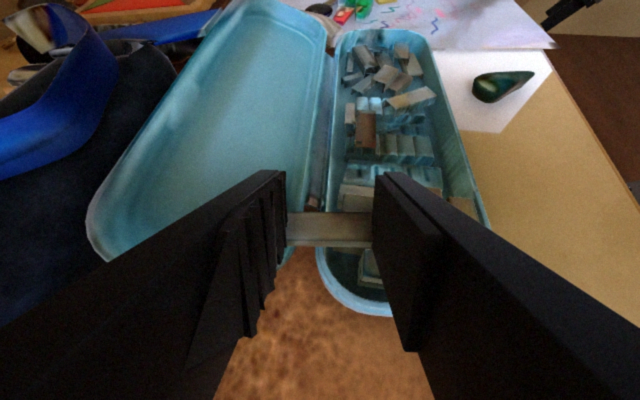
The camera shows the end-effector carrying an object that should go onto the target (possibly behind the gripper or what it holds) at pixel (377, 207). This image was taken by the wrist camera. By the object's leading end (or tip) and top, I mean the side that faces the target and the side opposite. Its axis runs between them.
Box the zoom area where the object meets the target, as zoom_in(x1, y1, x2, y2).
zoom_in(220, 110, 490, 380)
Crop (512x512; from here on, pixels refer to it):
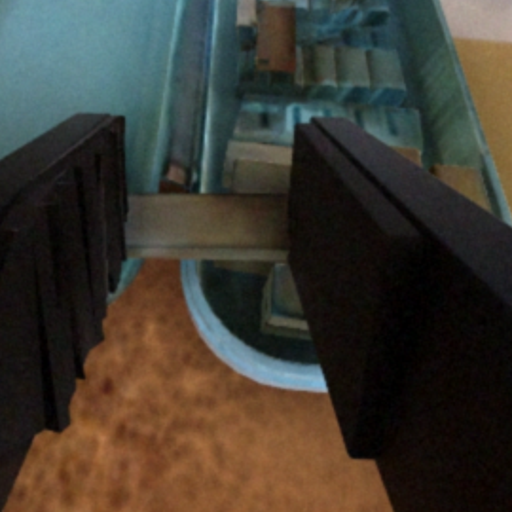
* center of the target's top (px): [298, 184]
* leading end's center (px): [206, 232]
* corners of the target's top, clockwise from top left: [233, 155], [368, 173], [370, 216], [227, 195]
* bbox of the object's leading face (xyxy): [126, 205, 287, 260]
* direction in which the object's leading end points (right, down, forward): [0.03, 0.51, 0.86]
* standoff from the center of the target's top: 7 mm
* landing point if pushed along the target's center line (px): [206, 244]
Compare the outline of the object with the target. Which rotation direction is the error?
Counterclockwise
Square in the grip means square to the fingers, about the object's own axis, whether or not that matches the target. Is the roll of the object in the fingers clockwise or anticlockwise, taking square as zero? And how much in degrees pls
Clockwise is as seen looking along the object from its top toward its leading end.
anticlockwise, 1°
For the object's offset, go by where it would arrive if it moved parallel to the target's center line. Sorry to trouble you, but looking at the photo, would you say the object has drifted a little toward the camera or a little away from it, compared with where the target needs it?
toward
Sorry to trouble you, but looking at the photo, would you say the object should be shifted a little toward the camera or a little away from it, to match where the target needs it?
away
